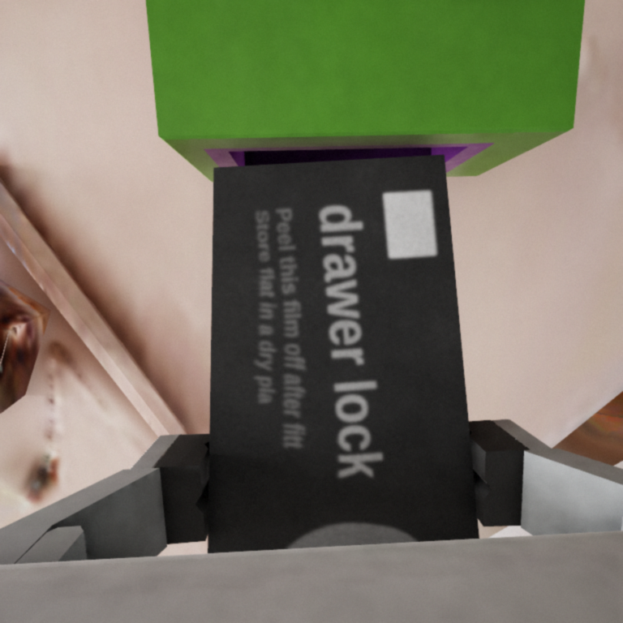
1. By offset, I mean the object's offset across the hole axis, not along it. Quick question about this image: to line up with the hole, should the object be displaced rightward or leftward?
It should be displaced rightward.
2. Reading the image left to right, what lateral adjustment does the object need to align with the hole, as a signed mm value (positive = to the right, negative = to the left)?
+4.5 mm
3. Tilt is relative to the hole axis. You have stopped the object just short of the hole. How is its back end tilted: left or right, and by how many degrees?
Right, 2°
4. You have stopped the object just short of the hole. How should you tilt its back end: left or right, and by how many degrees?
Left, 2°
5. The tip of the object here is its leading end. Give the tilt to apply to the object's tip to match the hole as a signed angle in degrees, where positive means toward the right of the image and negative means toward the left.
+2°
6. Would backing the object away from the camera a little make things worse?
No
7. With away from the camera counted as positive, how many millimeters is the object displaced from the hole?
-9.8 mm
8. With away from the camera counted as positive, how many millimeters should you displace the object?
9.8 mm
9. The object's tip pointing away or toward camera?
away
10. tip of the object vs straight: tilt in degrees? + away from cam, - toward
+10°
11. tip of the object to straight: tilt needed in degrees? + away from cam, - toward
-10°
